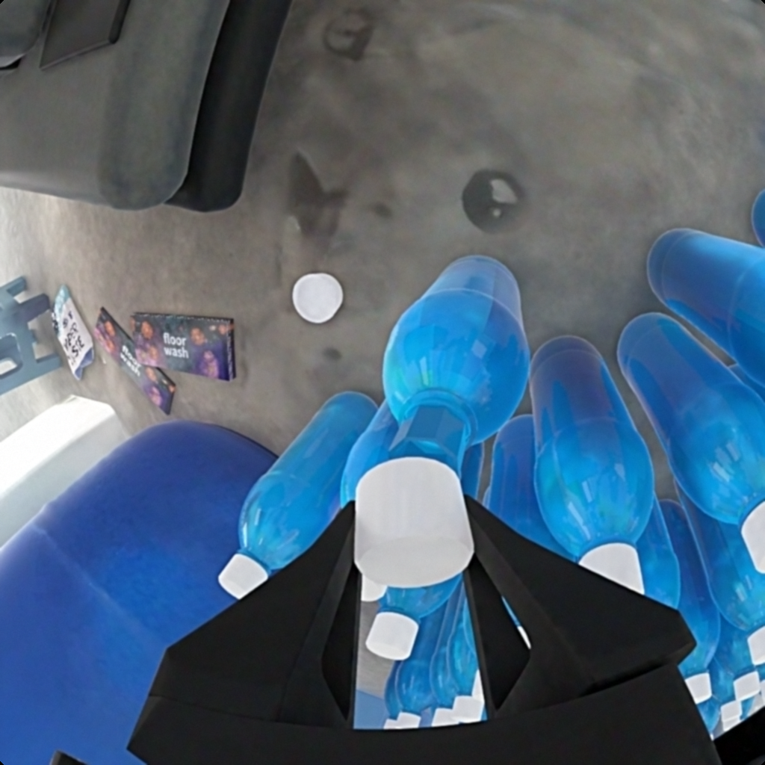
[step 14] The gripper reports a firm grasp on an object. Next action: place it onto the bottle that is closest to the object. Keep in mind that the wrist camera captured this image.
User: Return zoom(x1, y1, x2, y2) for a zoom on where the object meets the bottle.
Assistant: zoom(270, 400, 500, 630)
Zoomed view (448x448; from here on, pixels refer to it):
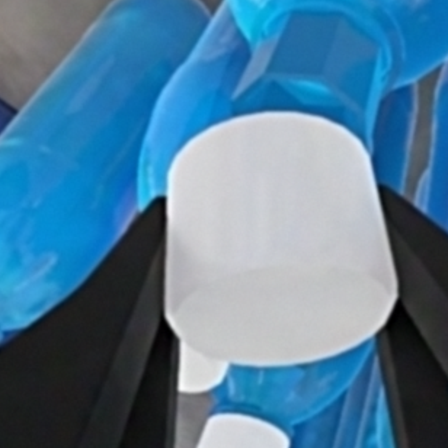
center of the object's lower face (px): (270, 183)
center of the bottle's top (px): (298, 129)
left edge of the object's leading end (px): (168, 173)
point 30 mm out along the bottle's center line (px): (250, 259)
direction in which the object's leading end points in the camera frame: [-0.03, -0.55, 0.83]
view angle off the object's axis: 51 degrees
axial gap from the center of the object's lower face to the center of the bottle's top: 17.7 mm
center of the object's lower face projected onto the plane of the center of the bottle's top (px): (296, 112)
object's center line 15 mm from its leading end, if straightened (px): (241, 256)
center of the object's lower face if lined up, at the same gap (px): (272, 200)

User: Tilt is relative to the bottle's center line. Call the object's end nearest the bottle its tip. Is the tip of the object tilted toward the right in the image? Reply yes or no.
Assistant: no

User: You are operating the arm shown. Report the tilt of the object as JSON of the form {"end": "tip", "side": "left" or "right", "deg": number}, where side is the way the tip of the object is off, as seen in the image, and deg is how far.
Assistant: {"end": "tip", "side": "left", "deg": 20}

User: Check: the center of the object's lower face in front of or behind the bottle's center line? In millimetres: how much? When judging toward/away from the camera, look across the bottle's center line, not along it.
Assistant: 3.5 mm in front

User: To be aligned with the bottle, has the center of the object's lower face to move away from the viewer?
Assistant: yes
